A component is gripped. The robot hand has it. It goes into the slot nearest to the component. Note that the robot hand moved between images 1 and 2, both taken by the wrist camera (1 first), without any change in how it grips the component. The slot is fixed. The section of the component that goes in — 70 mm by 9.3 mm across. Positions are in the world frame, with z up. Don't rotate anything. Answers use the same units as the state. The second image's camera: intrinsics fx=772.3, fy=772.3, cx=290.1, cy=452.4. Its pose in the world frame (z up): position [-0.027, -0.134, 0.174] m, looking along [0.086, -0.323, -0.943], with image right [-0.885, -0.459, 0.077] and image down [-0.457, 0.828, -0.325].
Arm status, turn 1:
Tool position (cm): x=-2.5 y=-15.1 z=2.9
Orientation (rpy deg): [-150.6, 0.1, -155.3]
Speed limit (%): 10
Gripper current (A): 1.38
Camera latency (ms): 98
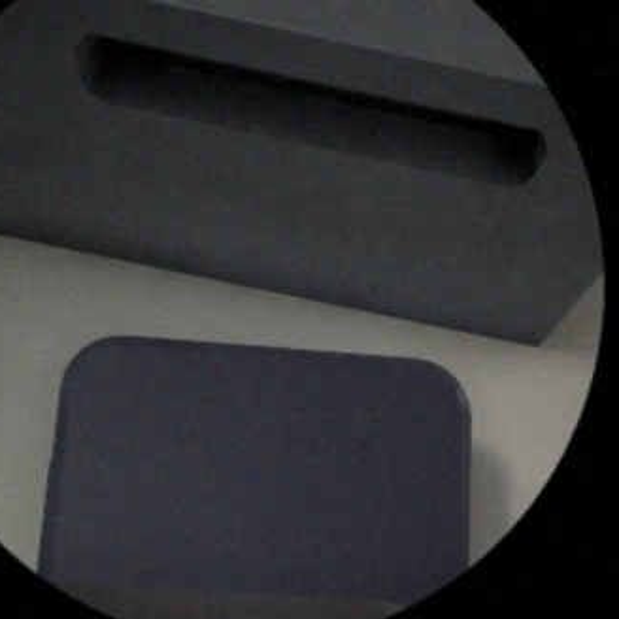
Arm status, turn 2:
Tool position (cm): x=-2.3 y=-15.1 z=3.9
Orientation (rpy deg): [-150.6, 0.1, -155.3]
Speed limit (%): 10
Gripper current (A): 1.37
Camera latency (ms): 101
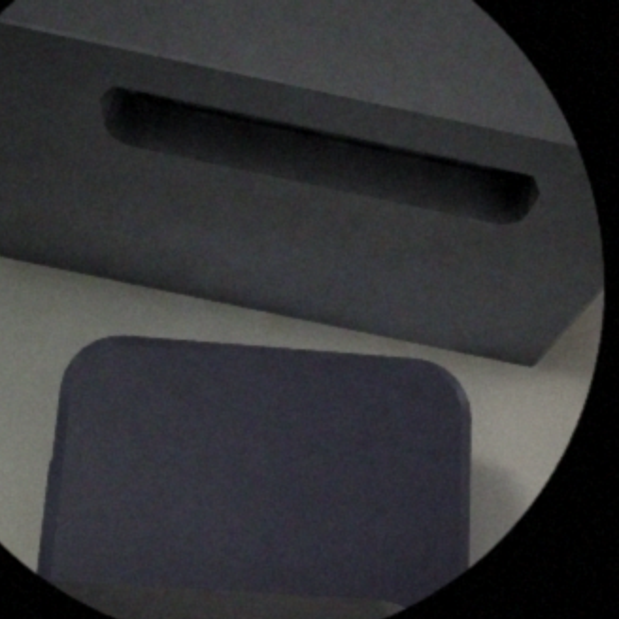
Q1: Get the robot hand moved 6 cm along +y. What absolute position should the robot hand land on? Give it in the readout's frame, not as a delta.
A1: x=-2.3 y=-9.1 z=3.9
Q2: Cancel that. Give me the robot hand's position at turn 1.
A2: x=-2.5 y=-15.1 z=2.9
